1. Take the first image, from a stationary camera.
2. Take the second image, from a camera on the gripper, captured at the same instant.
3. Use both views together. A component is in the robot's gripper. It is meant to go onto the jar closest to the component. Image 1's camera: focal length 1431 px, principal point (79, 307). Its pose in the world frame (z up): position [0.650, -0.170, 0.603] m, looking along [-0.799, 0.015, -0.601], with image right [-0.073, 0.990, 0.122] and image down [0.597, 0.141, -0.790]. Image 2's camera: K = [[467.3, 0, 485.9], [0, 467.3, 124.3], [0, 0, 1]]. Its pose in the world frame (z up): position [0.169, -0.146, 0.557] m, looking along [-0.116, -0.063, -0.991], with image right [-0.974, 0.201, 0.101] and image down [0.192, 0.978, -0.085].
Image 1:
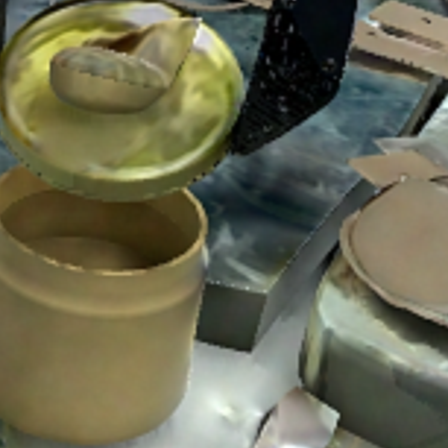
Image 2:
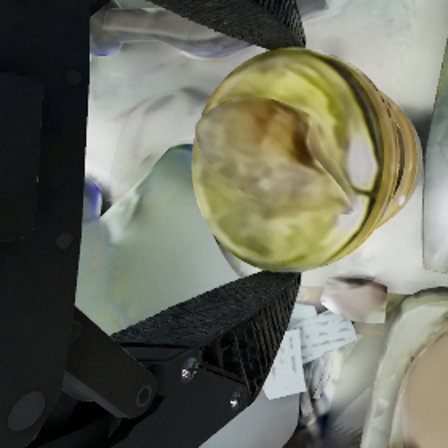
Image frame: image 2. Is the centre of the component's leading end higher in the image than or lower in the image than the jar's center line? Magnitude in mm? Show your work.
Leading end at (299, 158), jar at (326, 157)
Gap along the axis ≈ 44.0 mm
Pushed straight on, it lands at (326, 159)
Its miss has a component of 1.8 px down in the image
Scale that way ≈ 2.08 px/mm
Offset = 1.8 / 2.08 = 0.9 mm
So: lower, 0.9 mm

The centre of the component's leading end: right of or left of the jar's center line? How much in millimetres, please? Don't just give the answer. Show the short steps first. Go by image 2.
Leading end at (299, 158), jar at (326, 157)
Gap along the axis ≈ 44.0 mm
Pushed straight on, it lands at (326, 159)
Its miss has a component of 0.1 px left
Scale that way ≈ 2.13 px/mm
Offset = 0.1 / 2.13 = 0.0 mm
So: 0.0 mm

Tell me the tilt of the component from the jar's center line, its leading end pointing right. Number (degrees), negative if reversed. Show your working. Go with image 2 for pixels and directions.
Leading end at (299, 158)
30 mm back along its center line: (241, 157)
If it were straight, that would be at (272, 157)
The difference has a component of 33.6 px left
At about 3.2 px/mm, that's 33.6 / 3.2 = 10.5 mm
Its rear end leans asin(10.5 / 30) = 20° that way, so its leading end points right
So: 20
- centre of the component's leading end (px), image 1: (117, 102)
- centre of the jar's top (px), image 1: (98, 209)
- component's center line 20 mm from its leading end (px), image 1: (120, 61)
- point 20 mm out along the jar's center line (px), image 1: (105, 161)
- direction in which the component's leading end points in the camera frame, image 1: [-0.03, 0.54, 0.84]
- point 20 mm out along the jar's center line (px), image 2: (315, 157)
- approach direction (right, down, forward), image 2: [-0.10, 0.08, 0.99]
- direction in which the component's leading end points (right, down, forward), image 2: [0.25, 0.07, 0.96]
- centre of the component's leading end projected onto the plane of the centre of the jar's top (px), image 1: (100, 210)
